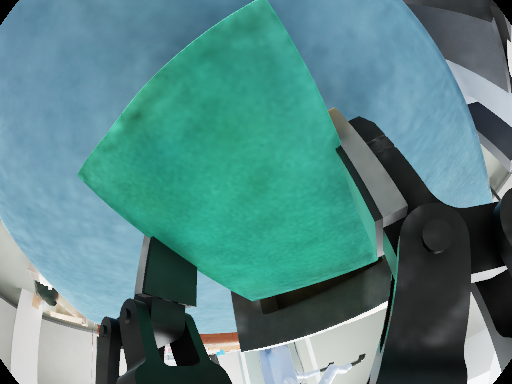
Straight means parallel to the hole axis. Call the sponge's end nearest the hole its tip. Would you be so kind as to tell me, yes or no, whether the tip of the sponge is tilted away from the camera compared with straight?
No
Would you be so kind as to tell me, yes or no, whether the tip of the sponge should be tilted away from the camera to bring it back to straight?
Yes
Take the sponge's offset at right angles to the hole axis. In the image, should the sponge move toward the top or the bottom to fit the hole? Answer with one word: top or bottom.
bottom
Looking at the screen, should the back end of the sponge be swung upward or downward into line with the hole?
downward
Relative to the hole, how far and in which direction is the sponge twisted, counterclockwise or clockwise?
It's twisted 6° clockwise.
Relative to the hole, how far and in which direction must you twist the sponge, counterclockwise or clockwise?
Twist it 6° counterclockwise.
